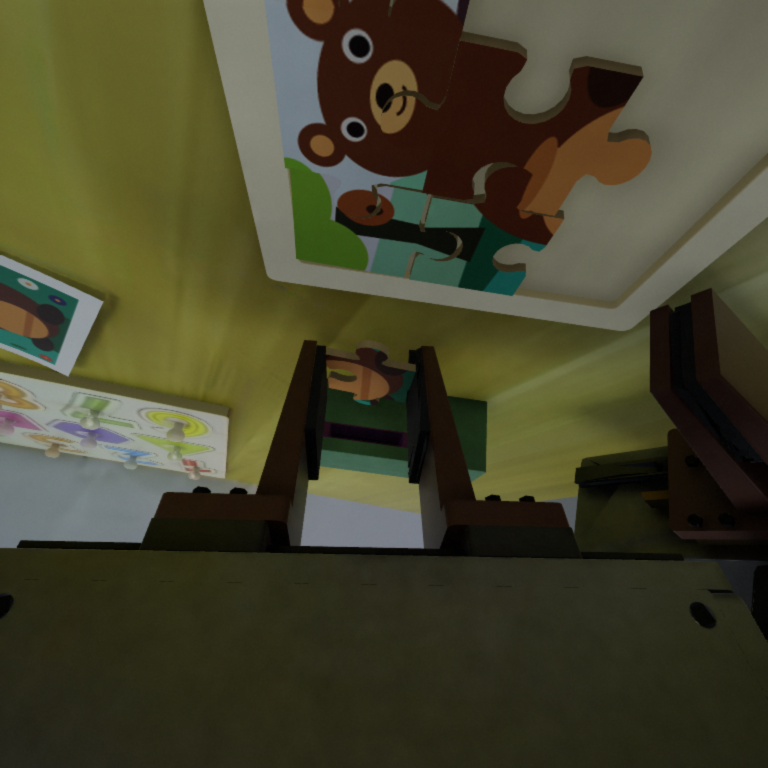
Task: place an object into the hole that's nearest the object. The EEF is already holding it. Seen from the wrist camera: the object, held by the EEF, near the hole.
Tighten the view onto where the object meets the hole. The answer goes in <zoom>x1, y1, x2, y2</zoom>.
<zoom>290, 330, 440, 480</zoom>
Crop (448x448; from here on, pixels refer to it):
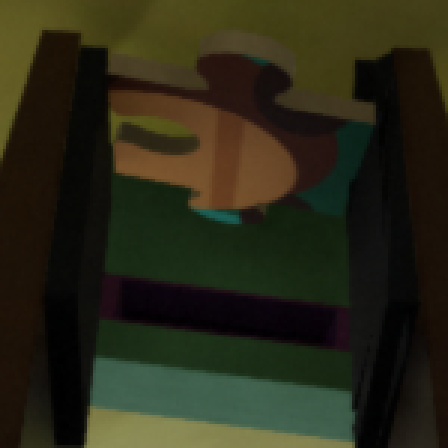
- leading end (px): (227, 213)
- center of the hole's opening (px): (227, 312)
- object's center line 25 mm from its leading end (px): (236, 141)
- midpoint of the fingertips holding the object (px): (231, 133)
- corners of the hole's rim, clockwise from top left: (120, 278), (338, 308), (334, 346), (114, 316)
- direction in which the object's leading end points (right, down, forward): [-0.08, 0.38, 0.92]
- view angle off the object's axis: 20°
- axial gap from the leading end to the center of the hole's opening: 20.7 mm
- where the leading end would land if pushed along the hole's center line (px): (218, 263)
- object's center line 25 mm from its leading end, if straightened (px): (240, 137)

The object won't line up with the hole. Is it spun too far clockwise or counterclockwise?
It's spun 4° too far clockwise.

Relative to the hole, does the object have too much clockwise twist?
Yes.

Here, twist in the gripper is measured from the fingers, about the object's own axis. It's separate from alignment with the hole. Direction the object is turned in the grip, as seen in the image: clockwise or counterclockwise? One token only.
clockwise

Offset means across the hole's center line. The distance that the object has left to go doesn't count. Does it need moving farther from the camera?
No.

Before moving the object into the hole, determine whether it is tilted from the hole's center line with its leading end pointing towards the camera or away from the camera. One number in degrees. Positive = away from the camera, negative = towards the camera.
1
